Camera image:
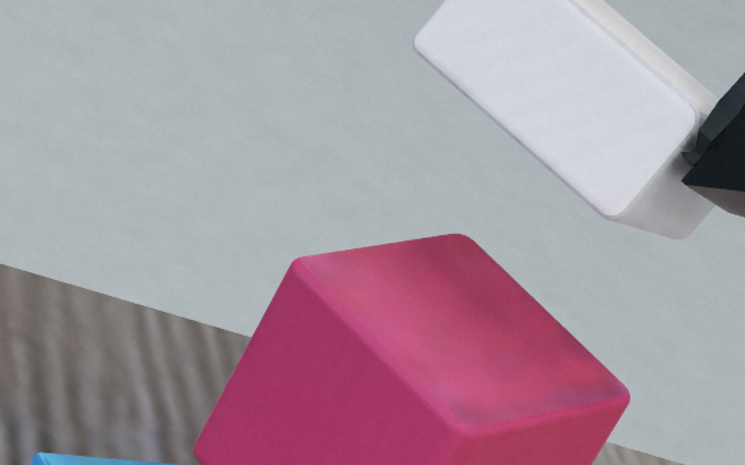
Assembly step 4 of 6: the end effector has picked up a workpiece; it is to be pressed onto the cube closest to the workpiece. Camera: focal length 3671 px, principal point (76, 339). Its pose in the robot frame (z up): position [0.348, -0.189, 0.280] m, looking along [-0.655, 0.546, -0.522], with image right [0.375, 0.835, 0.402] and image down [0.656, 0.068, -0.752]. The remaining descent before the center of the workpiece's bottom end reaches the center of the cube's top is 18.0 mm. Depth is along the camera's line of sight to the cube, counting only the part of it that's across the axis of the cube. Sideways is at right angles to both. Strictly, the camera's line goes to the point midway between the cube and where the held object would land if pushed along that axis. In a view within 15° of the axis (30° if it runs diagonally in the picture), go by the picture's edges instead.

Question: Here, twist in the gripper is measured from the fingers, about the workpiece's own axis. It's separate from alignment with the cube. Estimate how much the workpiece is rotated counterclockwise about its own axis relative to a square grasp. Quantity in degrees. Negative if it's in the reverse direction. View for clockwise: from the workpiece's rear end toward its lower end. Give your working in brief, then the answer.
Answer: Across its lower end, its midline runs from (445, 60) to (647, 238)
Square in the fingers, that would run from (446, 60) to (647, 237)
So it's rolled about 1° counterclockwise
Final answer: +1

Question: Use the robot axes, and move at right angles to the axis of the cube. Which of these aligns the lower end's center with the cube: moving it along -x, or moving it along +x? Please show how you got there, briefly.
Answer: Move right ≈ 2.8 mm, along [0.71, 0.70, 0.00]
Move farther from the camera ≈ -10.3 mm, along [-0.70, 0.71, 0.00]
x: 2.8 × 0.71 + -10.3 × -0.7 = 9.2 mm
Final answer: +x

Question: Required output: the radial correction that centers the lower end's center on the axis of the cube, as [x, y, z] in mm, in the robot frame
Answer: [9.2, -5.4, 0.0]

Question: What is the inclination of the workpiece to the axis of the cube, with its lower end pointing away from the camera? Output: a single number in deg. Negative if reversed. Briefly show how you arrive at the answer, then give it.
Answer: If it were straight, the workpiece would be seen about 65° from end-on
It's seen about 84° from end-on
Its rear end leans 84 - 65 = 19° farther from the camera, so its lower end points closer to the camera
Final answer: -19

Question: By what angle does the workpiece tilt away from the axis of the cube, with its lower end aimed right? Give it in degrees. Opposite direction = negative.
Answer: -9

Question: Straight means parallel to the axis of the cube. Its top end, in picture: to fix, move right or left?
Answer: left

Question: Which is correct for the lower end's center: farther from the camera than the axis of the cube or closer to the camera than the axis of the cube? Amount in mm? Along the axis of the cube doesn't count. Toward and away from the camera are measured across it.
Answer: farther, 10.3 mm

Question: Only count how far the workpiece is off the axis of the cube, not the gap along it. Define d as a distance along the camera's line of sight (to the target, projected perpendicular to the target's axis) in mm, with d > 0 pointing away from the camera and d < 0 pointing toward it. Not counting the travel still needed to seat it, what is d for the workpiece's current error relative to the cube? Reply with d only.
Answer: 10.3

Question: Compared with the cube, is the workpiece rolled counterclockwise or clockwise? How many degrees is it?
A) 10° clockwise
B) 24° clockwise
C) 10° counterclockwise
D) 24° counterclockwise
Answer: C

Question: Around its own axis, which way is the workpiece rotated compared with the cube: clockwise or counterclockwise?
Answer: counterclockwise

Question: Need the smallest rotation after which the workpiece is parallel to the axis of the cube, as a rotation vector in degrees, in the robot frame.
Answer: [20, 7, 0]

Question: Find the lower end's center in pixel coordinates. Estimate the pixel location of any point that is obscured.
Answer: (545, 148)

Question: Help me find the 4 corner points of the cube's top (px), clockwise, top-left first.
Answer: (293, 251), (468, 224), (641, 395), (469, 432)

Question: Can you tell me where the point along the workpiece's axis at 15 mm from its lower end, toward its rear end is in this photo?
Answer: (634, 41)

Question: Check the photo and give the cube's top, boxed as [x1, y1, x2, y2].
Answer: [293, 224, 641, 432]

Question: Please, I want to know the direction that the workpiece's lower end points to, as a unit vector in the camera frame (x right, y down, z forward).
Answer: [-0.61, 0.76, 0.23]

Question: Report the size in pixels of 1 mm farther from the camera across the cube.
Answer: 4.3

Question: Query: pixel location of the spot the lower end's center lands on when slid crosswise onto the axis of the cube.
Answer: (546, 196)

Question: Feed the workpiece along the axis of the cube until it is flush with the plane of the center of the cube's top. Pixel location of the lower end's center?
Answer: (469, 273)

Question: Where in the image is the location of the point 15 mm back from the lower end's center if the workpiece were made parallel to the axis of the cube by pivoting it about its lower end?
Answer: (611, 38)
